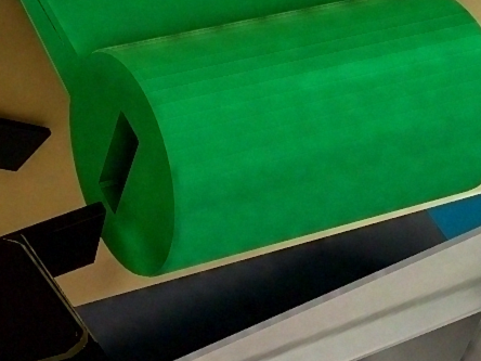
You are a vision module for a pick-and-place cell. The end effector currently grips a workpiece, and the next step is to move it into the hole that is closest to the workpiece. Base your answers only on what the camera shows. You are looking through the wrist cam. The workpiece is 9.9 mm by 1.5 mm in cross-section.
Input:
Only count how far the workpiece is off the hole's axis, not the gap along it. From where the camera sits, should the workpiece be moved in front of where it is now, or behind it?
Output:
behind

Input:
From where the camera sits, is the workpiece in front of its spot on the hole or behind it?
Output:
in front

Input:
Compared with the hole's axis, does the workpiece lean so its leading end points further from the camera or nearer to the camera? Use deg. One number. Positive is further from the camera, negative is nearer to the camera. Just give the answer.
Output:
-3
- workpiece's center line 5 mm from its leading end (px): (53, 248)
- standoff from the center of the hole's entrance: 5.5 mm
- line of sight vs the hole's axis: 66°

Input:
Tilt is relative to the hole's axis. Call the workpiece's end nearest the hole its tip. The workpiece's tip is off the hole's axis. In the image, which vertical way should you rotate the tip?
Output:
Down

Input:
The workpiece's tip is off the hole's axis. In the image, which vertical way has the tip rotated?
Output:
Up
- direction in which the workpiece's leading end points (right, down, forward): [0.91, -0.27, 0.31]
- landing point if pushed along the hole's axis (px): (145, 220)
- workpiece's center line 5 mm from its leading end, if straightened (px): (52, 243)

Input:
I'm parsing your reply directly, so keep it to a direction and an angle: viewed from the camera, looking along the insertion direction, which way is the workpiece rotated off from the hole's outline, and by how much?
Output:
clockwise 2°

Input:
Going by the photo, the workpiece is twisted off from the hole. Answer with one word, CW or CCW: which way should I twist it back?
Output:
CCW
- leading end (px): (97, 232)
